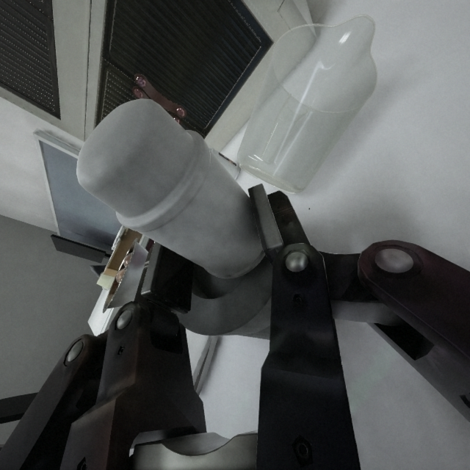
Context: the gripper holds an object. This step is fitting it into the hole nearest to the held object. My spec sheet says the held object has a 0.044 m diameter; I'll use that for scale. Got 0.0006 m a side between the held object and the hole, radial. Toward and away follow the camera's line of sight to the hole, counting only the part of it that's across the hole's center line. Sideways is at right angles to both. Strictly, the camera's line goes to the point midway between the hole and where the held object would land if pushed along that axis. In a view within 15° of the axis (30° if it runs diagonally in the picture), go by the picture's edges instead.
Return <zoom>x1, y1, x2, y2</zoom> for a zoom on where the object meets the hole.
<zoom>60, 50, 350, 340</zoom>
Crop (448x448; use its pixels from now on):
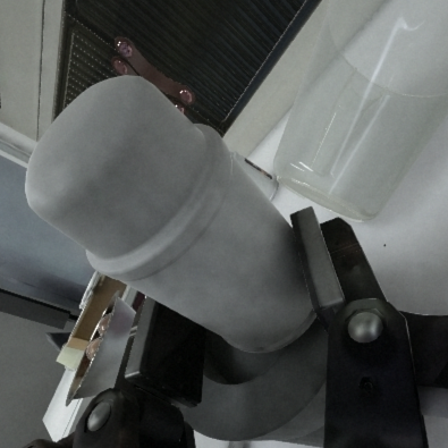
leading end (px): (267, 292)
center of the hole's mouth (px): (237, 320)
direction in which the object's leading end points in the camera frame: [0.46, 0.40, 0.79]
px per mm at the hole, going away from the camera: 2.1
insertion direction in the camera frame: [0.46, 0.41, 0.78]
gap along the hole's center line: 2.0 mm
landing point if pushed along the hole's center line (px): (269, 294)
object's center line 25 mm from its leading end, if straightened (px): (226, 257)
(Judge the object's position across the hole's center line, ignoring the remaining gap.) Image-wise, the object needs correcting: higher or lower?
Lower
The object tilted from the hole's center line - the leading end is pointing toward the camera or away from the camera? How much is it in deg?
1° away
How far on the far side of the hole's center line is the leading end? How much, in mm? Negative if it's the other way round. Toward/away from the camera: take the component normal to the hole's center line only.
-5.2
